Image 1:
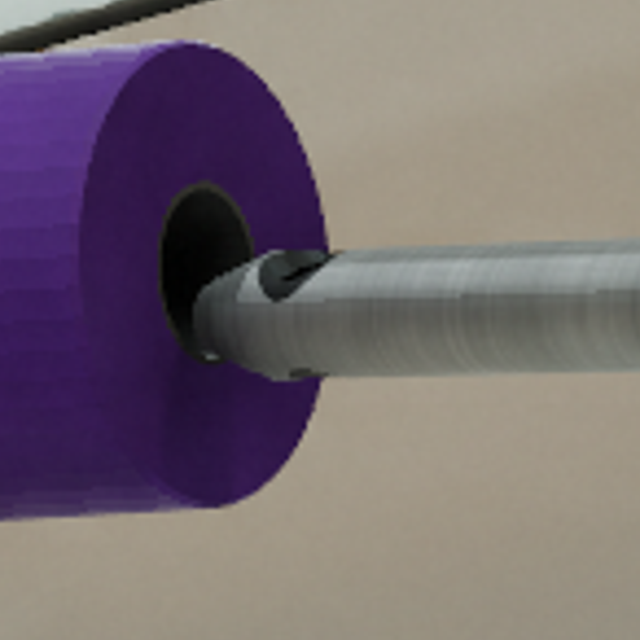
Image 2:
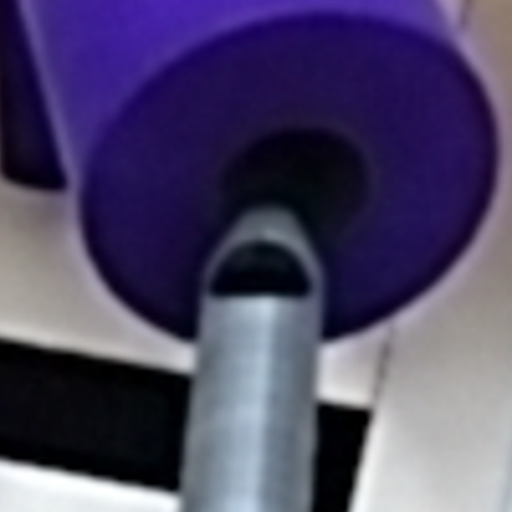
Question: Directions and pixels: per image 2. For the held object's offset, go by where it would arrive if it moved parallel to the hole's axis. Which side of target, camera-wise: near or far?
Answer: Far.

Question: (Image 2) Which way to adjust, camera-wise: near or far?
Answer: Near.

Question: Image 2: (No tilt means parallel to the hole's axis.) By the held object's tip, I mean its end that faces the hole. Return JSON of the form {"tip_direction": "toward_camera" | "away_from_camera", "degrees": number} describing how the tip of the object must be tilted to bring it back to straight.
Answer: {"tip_direction": "toward_camera", "degrees": 7}

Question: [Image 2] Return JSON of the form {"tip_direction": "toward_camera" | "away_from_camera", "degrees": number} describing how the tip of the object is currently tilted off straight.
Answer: {"tip_direction": "away_from_camera", "degrees": 7}

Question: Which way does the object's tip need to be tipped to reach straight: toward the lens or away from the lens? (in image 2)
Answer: Toward the lens, by 7°.

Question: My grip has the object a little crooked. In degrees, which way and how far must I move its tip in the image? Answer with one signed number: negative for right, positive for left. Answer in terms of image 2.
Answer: 13°

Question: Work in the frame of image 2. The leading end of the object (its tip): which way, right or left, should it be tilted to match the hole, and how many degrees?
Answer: Left, 13°

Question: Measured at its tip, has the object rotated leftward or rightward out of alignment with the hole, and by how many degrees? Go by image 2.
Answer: Rightward, 13°

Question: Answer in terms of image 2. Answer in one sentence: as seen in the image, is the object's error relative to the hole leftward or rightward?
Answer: Its error is leftward.

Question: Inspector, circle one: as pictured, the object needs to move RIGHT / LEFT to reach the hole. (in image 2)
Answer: Right
